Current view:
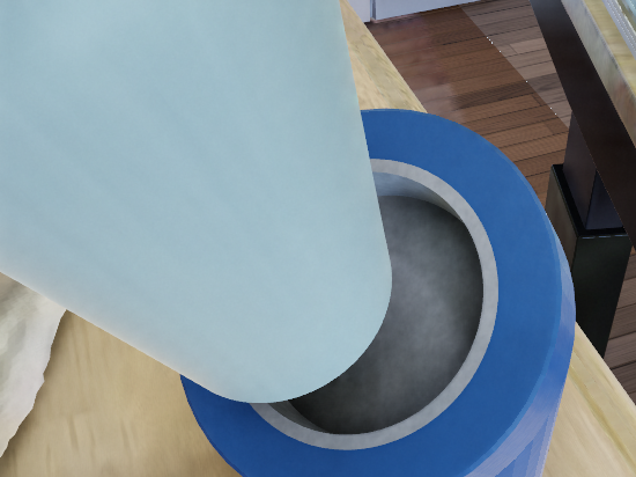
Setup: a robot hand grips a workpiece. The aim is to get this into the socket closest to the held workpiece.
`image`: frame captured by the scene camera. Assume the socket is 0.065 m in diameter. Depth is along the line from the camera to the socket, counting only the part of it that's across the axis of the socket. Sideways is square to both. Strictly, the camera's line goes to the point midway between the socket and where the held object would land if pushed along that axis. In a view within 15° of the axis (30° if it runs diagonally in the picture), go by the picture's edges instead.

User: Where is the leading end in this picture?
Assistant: x=280, y=295
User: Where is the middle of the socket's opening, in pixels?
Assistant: x=351, y=298
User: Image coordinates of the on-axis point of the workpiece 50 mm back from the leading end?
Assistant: x=190, y=169
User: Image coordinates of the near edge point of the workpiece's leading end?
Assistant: x=370, y=347
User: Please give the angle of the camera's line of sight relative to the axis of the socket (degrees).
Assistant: 26 degrees
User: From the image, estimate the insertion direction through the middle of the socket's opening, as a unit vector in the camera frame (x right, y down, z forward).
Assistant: [0.35, 0.26, 0.90]
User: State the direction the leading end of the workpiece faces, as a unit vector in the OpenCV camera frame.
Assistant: [0.25, 0.50, 0.83]
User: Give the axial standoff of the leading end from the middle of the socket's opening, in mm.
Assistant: 7.1 mm
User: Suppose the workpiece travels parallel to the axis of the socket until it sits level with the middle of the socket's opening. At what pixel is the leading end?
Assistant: x=293, y=302
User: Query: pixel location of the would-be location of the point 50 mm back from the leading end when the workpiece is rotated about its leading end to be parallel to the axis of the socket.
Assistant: x=158, y=231
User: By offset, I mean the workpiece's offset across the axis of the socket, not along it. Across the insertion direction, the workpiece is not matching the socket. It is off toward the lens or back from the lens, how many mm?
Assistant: Back from the lens, 13.2 mm.
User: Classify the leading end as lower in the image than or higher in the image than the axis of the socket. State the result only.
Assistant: Lower
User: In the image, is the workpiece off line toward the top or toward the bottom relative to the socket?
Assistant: Toward the bottom
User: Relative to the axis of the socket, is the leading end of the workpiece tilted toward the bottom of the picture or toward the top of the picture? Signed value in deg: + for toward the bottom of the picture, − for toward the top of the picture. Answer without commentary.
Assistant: 15
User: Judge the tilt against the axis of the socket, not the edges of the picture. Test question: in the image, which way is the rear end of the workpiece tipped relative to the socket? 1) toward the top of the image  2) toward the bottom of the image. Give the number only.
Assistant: 1
